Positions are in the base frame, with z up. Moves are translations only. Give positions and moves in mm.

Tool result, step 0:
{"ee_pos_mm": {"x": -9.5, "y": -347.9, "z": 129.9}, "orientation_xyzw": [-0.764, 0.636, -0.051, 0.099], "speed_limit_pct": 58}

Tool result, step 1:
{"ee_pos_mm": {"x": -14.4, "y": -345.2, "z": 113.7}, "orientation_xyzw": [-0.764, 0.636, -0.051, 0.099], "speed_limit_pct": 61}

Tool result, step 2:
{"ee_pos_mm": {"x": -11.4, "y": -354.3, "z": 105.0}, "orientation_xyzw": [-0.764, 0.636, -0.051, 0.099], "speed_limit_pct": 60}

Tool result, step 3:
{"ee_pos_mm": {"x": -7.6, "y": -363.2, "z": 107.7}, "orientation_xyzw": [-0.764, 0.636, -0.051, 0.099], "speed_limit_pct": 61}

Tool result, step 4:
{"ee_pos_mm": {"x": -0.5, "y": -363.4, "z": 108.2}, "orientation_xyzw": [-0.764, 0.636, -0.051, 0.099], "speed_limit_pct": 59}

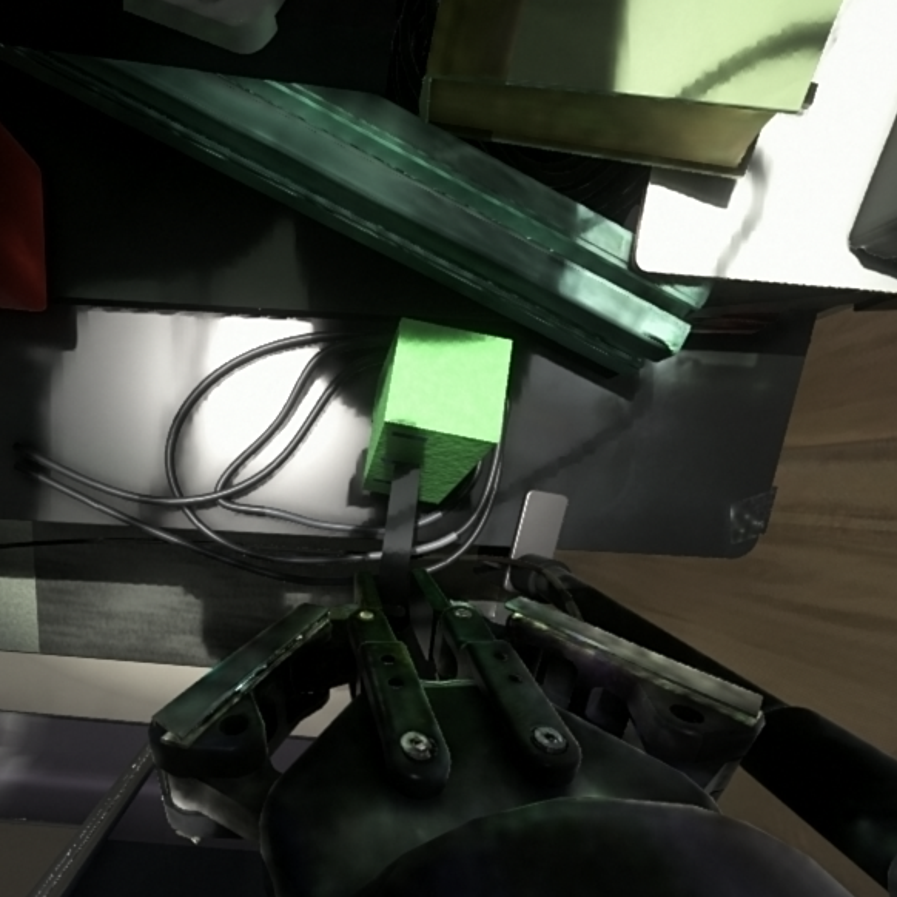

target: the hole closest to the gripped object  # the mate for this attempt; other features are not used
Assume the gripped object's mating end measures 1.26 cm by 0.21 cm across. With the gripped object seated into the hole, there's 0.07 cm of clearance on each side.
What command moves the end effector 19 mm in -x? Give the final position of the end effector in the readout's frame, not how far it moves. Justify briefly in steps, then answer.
Now at {"x": -0.5, "y": -363.4, "z": 108.2}
Move by {"x": -19.0, "y": 0.0, "z": 0.0}
x: -0.5 - 19.0 = -19.5
y: -363.4 + 0.0 = -363.4
z: 108.2 + 0.0 = 108.2
Answer: {"x": -19.5, "y": -363.4, "z": 108.2}
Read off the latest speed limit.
59%
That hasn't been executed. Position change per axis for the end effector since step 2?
{"x": 10.9, "y": -9.1, "z": 3.2}
